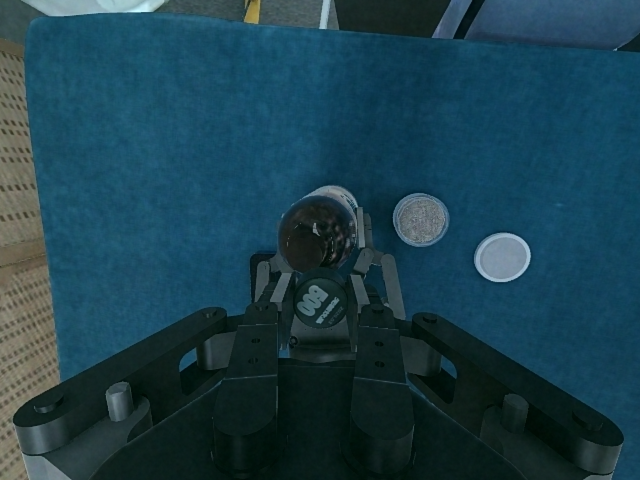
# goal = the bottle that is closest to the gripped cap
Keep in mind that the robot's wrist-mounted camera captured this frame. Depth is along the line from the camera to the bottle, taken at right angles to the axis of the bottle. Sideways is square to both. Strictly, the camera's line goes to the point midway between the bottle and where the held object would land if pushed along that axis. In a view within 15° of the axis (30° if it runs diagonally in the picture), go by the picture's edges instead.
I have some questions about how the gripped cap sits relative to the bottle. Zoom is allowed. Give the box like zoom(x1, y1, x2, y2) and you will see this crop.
zoom(270, 190, 430, 350)
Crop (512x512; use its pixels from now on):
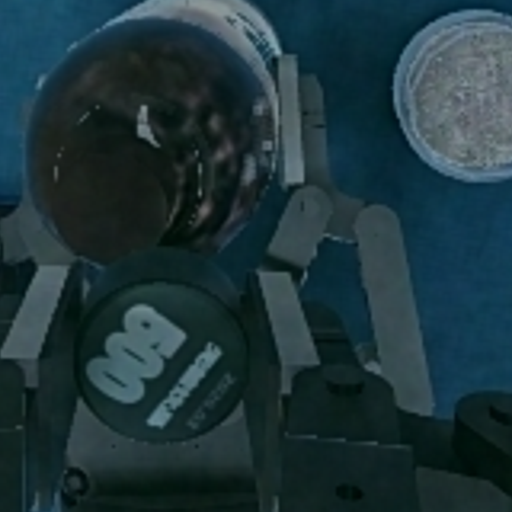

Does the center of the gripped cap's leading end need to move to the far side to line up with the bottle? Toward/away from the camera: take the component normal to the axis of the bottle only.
no

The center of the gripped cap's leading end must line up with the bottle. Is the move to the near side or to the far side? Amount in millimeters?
near side, 2.3 mm

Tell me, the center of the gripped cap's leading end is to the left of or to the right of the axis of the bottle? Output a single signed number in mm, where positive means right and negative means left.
18.2

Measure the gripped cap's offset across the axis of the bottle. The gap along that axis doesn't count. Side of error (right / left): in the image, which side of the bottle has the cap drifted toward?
Right

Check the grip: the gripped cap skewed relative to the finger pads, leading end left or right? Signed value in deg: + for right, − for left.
-0.1

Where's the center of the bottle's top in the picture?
(109, 209)

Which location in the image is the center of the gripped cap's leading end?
(163, 324)

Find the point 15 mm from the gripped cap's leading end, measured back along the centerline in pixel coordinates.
(161, 364)

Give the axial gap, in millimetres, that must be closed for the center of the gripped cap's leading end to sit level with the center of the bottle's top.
32.7 mm

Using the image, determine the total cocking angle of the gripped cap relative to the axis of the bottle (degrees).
6.9°
